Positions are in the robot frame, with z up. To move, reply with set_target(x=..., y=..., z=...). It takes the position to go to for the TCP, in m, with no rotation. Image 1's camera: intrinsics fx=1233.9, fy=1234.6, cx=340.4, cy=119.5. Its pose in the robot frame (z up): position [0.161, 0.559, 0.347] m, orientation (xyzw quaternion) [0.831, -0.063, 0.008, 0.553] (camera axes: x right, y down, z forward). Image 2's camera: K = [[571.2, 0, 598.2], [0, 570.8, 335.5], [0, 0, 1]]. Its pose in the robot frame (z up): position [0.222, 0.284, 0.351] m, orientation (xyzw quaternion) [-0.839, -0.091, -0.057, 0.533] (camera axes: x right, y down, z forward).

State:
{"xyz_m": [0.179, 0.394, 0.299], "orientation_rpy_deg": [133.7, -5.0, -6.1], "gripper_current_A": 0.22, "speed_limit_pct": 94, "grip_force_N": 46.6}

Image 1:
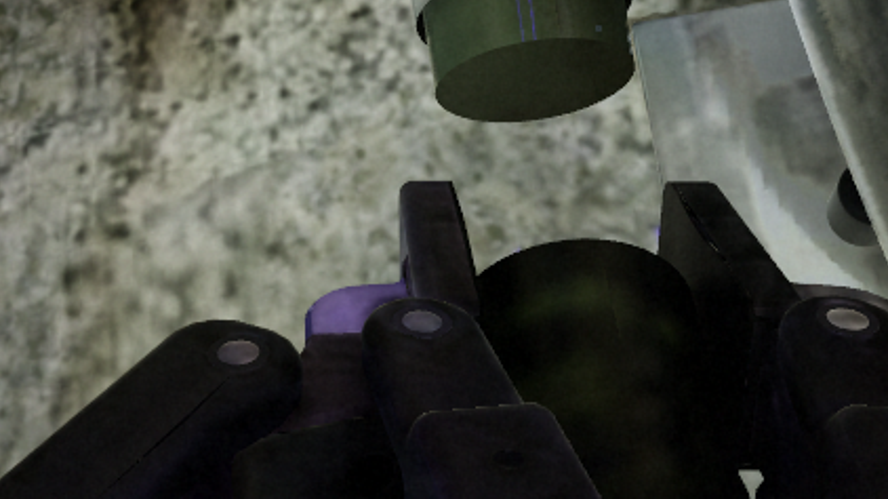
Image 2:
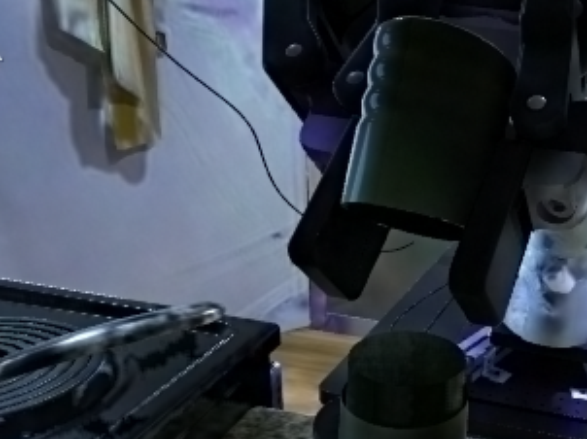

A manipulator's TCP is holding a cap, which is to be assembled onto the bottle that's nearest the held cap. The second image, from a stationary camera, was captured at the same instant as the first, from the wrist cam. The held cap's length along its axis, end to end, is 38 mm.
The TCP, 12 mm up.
set_target(x=0.179, y=0.394, z=0.311)
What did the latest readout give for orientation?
[133.7, -5.0, -6.1]
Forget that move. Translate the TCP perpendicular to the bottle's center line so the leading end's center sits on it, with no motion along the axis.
set_target(x=0.179, y=0.394, z=0.299)
